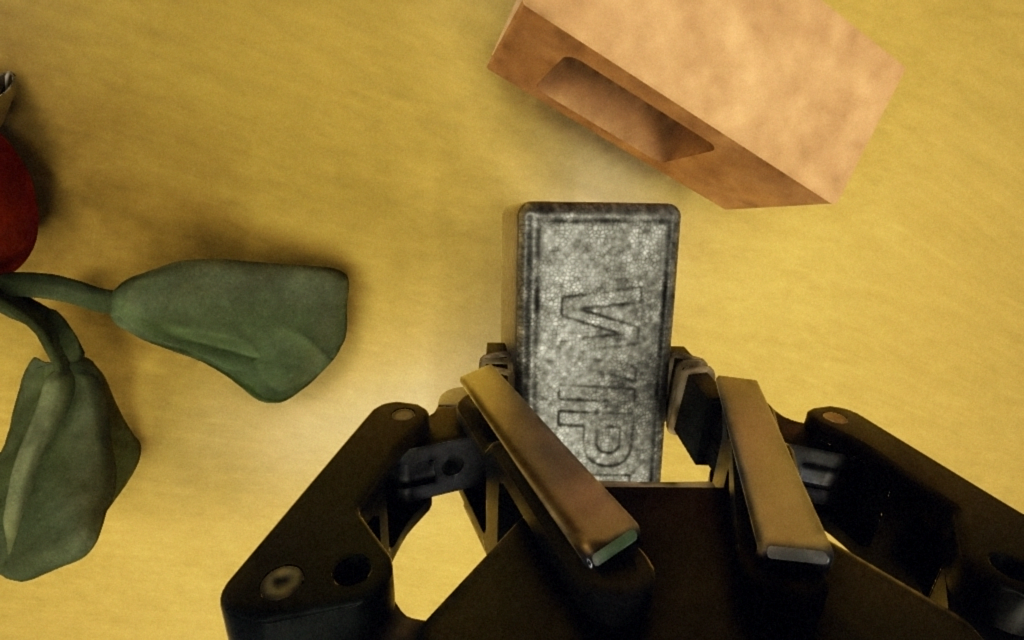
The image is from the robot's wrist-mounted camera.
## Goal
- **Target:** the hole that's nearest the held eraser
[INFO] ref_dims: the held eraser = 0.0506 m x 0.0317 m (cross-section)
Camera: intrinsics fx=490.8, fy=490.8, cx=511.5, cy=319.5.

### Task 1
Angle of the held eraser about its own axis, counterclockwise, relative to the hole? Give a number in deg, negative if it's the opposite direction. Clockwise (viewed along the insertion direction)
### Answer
1.2
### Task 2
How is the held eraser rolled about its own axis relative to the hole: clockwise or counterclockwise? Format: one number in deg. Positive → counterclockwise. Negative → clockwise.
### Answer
1.2
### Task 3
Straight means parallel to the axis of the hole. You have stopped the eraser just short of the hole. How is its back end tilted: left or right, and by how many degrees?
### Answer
Right, 23.8°
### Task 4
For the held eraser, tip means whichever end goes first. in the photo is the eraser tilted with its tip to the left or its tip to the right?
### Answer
left
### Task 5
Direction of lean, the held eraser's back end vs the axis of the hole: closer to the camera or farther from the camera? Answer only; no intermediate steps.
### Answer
farther
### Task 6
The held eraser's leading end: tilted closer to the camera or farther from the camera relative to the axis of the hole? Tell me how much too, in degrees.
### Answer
closer, 9.5°
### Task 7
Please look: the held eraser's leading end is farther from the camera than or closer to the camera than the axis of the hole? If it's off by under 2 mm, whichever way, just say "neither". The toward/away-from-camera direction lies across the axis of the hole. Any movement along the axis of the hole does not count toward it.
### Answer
neither
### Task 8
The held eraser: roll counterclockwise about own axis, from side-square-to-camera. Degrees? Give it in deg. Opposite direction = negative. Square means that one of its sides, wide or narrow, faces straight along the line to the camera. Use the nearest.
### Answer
-19.6
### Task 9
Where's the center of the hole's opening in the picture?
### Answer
(621, 116)
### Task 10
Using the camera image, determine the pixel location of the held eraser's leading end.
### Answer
(587, 202)
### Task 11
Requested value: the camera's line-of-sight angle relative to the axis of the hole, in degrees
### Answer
68.9°
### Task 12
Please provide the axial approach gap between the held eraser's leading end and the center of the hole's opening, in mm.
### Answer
28.2 mm
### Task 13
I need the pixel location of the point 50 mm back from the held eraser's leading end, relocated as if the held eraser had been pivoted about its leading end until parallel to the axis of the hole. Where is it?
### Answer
(519, 346)
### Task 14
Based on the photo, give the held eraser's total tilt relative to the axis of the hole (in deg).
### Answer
25.5°
